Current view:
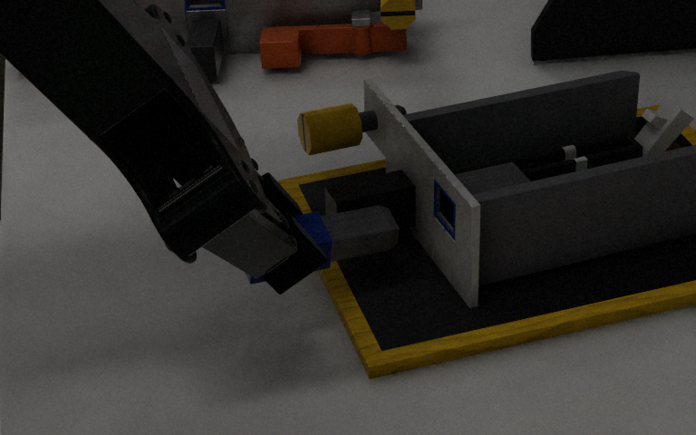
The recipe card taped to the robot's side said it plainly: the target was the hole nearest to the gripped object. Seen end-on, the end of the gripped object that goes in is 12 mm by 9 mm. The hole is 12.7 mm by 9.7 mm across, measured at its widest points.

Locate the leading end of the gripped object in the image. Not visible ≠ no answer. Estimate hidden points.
(392, 225)

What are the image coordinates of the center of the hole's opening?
(444, 209)

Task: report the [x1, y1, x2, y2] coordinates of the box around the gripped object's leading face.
[385, 205, 400, 246]

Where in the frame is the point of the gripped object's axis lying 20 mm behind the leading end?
(333, 237)

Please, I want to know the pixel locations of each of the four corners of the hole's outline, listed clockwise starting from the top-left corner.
(435, 185), (452, 205), (452, 234), (435, 213)

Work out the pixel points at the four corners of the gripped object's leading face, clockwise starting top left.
(387, 205), (400, 228), (397, 246), (385, 223)

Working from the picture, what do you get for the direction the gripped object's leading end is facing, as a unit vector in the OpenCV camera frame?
[0.93, -0.18, 0.31]

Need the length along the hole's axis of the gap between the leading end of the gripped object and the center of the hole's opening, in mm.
17.5 mm

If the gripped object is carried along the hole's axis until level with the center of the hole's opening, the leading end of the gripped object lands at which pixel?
(443, 214)

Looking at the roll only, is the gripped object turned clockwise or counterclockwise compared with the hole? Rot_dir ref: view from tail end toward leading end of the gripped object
Clockwise

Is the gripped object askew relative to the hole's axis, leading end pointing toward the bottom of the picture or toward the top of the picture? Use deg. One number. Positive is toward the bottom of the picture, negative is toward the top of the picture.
1

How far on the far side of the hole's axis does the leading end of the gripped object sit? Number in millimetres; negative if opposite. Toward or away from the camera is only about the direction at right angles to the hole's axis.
1.1

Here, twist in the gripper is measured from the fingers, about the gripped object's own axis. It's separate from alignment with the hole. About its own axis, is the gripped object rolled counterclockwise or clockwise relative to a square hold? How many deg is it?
Clockwise, 2°

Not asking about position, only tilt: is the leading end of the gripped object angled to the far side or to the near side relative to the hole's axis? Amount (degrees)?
Far side, 1°

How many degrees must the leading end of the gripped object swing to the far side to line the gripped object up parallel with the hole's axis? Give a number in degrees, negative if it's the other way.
-1
